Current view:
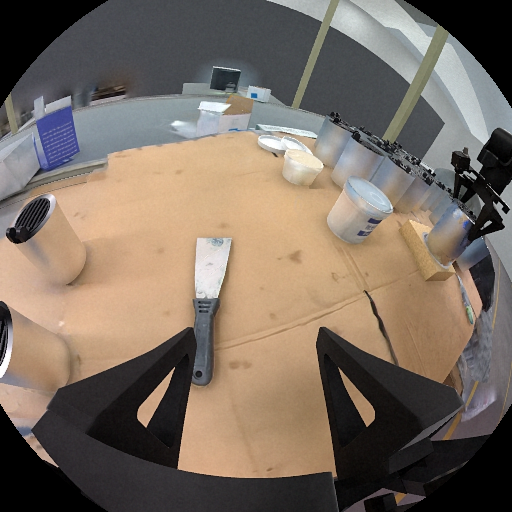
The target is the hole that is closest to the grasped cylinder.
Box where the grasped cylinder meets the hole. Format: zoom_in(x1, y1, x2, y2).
zoom_in(400, 180, 500, 280)
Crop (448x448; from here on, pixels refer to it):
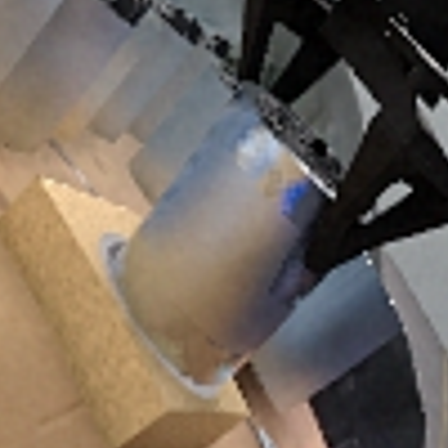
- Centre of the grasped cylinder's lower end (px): [174, 314]
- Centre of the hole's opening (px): [162, 311]
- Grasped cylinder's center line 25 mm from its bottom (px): [204, 280]
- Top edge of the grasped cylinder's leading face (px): [119, 251]
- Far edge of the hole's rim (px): [179, 296]
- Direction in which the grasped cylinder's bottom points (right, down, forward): [-0.09, 0.62, 0.78]
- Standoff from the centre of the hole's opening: 7.2 mm
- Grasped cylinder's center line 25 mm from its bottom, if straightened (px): [209, 282]
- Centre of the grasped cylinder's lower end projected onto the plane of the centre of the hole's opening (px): [164, 323]
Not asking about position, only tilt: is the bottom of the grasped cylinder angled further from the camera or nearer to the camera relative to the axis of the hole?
Further
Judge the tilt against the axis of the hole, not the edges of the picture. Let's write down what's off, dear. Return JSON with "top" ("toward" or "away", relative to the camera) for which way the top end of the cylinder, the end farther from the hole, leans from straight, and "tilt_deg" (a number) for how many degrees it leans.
{"top": "toward", "tilt_deg": 7}
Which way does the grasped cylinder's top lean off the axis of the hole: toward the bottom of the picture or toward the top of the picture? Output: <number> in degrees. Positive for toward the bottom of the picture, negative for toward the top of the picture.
-5
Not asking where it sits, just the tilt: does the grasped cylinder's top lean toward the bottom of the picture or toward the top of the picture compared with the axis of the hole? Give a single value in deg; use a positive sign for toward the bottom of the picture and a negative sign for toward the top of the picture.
-5
